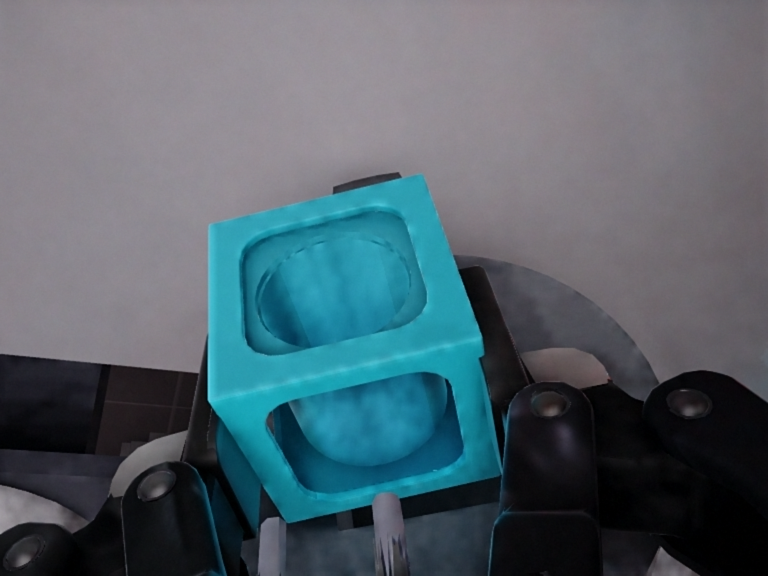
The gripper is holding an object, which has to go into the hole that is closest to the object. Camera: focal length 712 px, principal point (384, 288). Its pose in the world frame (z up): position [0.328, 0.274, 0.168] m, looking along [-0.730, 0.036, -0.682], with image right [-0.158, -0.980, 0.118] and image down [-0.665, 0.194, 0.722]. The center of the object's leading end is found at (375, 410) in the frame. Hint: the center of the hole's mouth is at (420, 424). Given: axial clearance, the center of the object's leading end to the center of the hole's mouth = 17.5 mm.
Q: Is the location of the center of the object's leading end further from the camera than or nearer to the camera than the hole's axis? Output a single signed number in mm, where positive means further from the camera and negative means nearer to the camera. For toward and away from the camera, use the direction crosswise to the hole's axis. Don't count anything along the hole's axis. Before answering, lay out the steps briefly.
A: Leading end at (375, 410), hole at (420, 424)
Gap along the axis ≈ 17.5 mm
Pushed straight in, it lands at (387, 449)
Its miss has a component of 15.3 px nearer to the camera
Scale that way ≈ 3.57 px/mm
Offset = 15.3 / 3.57 = 4.3 mm
So: -4.3

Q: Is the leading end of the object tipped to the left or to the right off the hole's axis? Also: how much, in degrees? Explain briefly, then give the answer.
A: Leading end at (375, 410)
30 mm back along its center line: (345, 325)
If it were straight, that would be at (349, 327)
The difference has a component of 3.5 px to the left
At about 5.17 px/mm, that's 3.5 / 5.17 = 0.7 mm
Its rear end leans asin(0.7 / 30) = 1° that way, so its leading end points to the right
So: Right, 1 deg

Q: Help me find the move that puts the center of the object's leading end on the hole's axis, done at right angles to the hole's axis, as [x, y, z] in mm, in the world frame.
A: [0.0, -8.8, -5.1]

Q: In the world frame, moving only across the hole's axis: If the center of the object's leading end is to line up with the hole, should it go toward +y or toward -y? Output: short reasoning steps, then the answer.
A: Move to the right ≈ 9.2 mm, along [0.00, -1.00, -0.09]
Move further from the camera ≈ 4.3 mm, along [0.00, 0.09, -1.00]
y: 9.2 × -1.0 + 4.3 × 0.09 = -8.8 mm
So: -y

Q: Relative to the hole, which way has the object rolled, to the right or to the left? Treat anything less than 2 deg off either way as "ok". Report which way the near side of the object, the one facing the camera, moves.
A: ok

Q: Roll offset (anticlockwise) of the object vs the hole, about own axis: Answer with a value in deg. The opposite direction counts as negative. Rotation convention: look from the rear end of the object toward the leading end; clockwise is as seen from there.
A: +1

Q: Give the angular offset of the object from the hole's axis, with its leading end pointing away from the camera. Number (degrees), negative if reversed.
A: -1

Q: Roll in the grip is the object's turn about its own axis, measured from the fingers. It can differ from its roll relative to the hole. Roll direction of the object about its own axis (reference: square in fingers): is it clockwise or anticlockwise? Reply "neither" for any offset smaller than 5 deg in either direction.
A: neither

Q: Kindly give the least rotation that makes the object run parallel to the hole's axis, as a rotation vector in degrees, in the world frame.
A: [0, -1, -1]

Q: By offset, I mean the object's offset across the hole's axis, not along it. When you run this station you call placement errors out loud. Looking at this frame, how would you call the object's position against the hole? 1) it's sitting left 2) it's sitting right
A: 1
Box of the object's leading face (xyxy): [272, 311, 501, 531]
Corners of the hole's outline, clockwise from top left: (319, 368), (487, 330), (541, 492), (338, 537)
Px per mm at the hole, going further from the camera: 3.5
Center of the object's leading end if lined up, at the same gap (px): (410, 384)
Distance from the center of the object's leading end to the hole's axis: 10.2 mm
